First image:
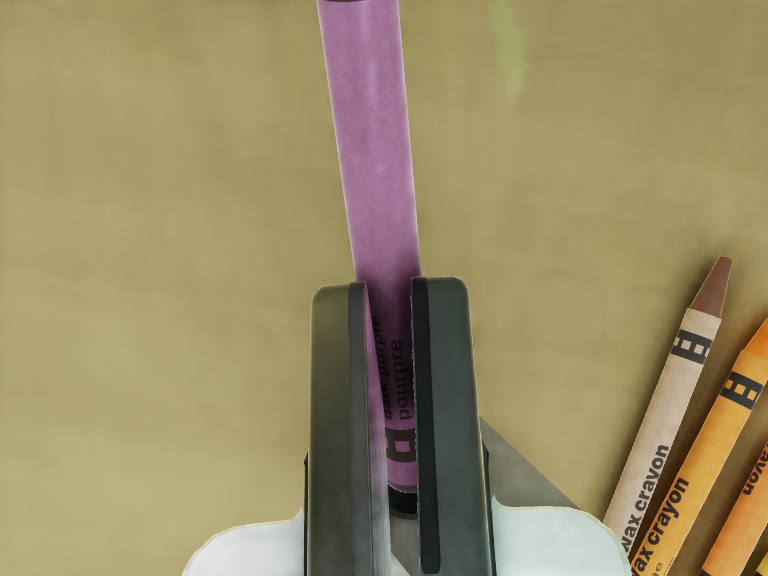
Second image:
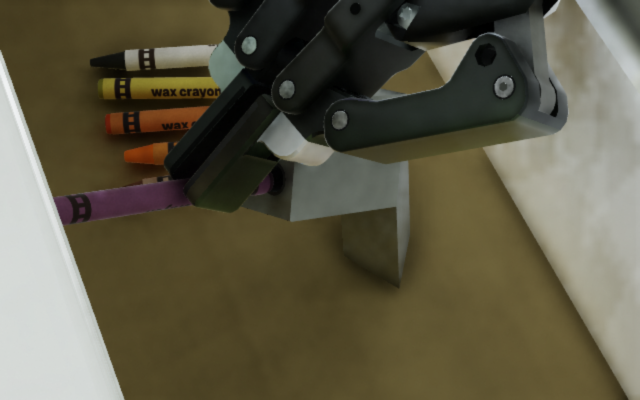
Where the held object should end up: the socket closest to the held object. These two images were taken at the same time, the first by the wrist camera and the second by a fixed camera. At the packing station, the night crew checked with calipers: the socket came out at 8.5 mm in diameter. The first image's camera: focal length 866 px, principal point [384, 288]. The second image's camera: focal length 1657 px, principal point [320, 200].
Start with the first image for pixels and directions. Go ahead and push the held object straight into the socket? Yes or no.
Yes. It's lined up and straight, so guide it straight in.
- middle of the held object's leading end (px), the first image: [410, 474]
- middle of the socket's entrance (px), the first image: [413, 489]
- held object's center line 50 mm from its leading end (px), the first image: [375, 156]
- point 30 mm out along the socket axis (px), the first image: [398, 327]
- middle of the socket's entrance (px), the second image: [273, 178]
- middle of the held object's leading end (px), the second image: [266, 180]
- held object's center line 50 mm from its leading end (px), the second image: [134, 200]
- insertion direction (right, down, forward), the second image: [0.70, -0.09, 0.71]
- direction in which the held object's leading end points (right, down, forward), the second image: [0.70, -0.12, 0.70]
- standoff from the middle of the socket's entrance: 2.8 mm
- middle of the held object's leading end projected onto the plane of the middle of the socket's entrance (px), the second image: [272, 179]
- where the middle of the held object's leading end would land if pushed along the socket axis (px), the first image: [412, 487]
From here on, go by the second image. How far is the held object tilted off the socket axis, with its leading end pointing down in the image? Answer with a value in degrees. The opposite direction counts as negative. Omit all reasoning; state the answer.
-1
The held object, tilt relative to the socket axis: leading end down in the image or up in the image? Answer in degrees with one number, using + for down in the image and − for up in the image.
-1
